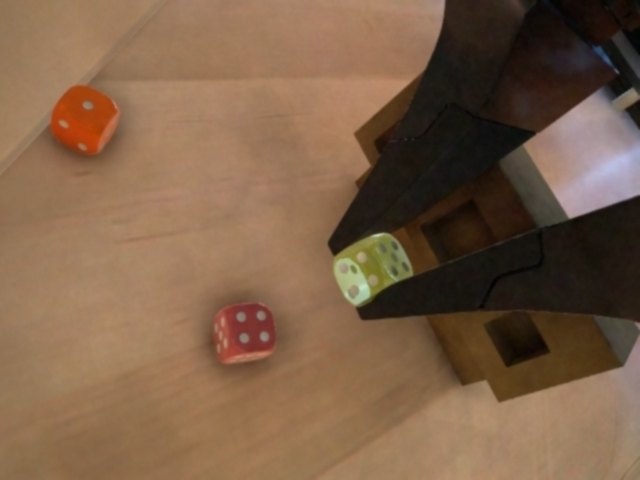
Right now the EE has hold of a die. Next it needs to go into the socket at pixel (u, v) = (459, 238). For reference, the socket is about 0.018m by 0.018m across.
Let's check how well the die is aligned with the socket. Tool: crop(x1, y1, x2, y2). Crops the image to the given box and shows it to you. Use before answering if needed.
crop(330, 100, 550, 320)
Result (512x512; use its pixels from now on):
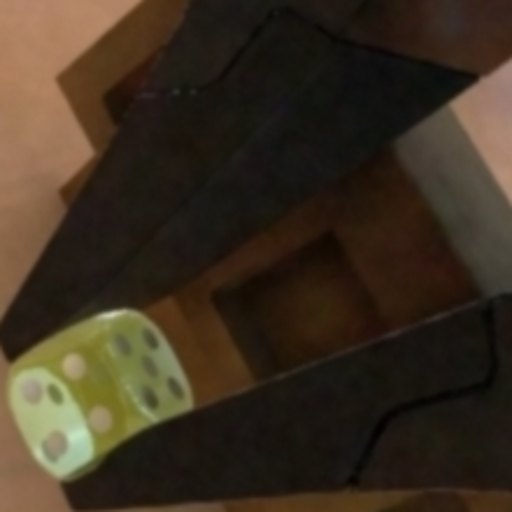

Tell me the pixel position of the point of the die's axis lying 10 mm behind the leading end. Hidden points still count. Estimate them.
(85, 399)

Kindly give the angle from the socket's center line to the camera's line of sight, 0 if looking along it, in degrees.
25

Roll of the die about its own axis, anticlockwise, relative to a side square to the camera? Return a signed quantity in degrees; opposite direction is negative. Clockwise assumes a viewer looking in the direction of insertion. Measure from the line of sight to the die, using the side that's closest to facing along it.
11

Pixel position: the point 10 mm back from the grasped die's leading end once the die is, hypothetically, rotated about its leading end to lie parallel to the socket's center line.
(79, 402)

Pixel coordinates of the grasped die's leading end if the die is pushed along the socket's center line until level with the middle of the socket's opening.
(213, 360)

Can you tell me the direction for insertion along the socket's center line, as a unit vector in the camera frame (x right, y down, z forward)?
[0.64, -0.13, 0.75]

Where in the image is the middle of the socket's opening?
(301, 323)

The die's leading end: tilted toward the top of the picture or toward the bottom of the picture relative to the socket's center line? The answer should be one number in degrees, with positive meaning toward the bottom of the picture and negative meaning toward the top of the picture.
1

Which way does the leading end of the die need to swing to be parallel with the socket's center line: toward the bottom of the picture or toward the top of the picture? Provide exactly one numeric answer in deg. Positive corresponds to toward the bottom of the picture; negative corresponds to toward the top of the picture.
-1

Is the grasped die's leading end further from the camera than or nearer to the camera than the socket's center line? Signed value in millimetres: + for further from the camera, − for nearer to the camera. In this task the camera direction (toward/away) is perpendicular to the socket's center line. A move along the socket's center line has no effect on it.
13

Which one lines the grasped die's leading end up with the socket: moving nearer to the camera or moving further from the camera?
Nearer

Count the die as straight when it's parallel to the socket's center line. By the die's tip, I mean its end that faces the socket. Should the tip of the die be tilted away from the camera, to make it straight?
No

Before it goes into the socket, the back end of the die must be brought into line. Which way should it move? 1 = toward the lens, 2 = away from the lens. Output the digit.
2

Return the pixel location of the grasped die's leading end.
(130, 386)

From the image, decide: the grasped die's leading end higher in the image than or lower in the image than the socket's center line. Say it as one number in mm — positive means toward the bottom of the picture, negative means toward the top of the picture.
1

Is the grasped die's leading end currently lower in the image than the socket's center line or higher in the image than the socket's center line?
Lower

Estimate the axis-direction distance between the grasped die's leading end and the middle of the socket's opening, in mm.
19

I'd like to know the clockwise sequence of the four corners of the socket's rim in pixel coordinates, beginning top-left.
(207, 293), (326, 218), (406, 356), (277, 422)
